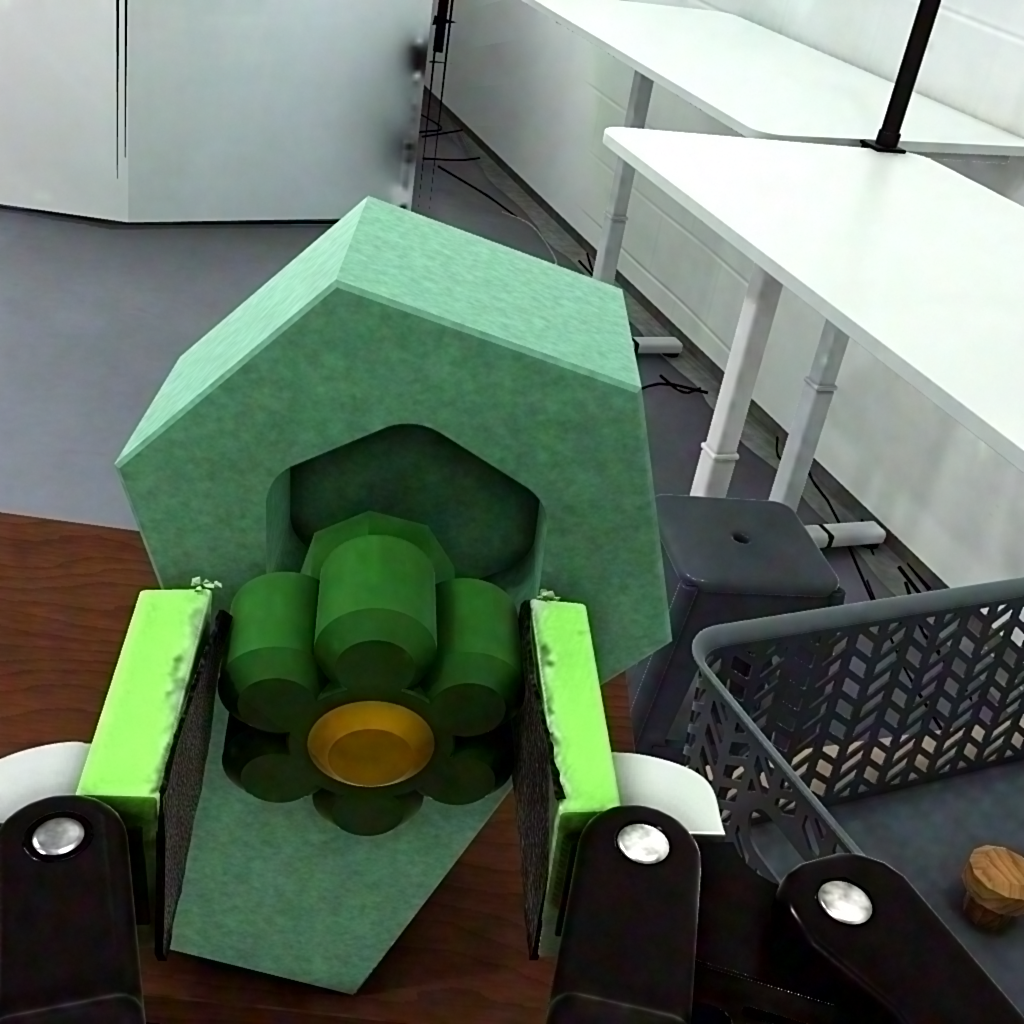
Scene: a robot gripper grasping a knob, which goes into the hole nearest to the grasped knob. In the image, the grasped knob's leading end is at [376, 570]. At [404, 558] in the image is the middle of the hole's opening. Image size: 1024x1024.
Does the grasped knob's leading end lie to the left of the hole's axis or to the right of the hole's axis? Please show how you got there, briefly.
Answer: Leading end at [376, 570], hole at [404, 558]
Gap along the axis ≈ 2.8 mm
Pushed straight in, it lands at [378, 559]
Its miss has a component of 25.2 px to the left
Scale that way ≈ 7.1 px/mm
Offset = 25.2 / 7.1 = 3.5 mm
Final answer: Left

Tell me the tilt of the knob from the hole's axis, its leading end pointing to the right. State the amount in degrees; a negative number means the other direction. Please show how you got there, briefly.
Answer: Leading end at [376, 570]
30 mm back along its center line: [371, 732]
If it were straight, that would be at [350, 710]
The difference has a component of 24.9 px to the right
At about 8.43 px/mm, that's 24.9 / 8.43 = 3.0 mm
Its tail end leans asin(3.0 / 30) = 6° that way, so its leading end points to the left
Final answer: -6

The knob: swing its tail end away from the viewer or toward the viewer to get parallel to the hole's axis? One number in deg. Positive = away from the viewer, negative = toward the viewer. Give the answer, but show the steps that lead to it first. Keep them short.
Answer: Leading end at [376, 570]
30 mm back along its center line: [371, 732]
If it were straight, that would be at [350, 710]
The difference has a component of 20.2 px away from the viewer
At about 6.45 px/mm, that's 20.2 / 6.45 = 3.1 mm
Its tail end leans asin(3.1 / 30) = 6° that way, so its leading end points toward the viewer
Final answer: -6

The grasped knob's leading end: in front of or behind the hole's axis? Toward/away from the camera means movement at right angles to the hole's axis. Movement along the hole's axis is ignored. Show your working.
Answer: Leading end at [376, 570], hole at [404, 558]
Gap along the axis ≈ 2.8 mm
Pushed straight in, it lands at [378, 559]
Its miss has a component of 5.3 px away from the viewer
Scale that way ≈ 5.91 px/mm
Offset = 5.3 / 5.91 = 0.9 mm
Final answer: Behind
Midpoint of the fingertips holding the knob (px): [374, 650]
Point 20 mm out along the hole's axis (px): [391, 643]
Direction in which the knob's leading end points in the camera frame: [-0.07, -0.61, 0.79]
